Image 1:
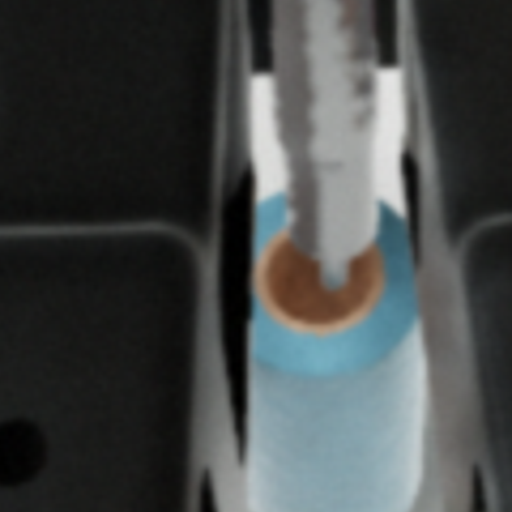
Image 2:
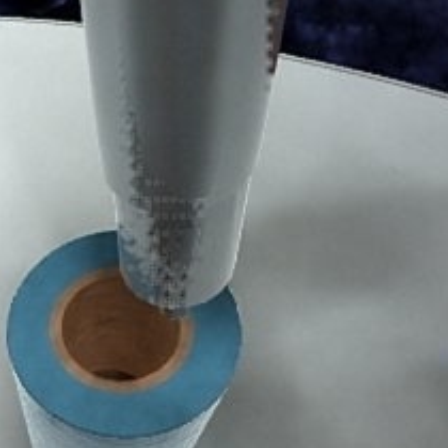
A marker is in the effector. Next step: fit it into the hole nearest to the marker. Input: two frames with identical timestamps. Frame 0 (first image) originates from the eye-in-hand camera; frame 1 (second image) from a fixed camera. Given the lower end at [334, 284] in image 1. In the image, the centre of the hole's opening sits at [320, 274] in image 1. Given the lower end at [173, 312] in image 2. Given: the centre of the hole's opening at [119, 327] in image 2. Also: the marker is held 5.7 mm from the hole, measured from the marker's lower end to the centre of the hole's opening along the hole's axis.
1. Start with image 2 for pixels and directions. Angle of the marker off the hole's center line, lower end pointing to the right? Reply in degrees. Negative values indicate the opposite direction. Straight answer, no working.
5
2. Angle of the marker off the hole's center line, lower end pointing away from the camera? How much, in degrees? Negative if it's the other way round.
-1
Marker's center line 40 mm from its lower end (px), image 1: [322, 24]
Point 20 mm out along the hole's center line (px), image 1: [314, 175]
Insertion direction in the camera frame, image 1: [0.00, 0.69, 0.72]
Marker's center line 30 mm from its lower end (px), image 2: [179, 116]
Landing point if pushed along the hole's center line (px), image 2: [167, 333]
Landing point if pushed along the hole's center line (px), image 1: [335, 311]
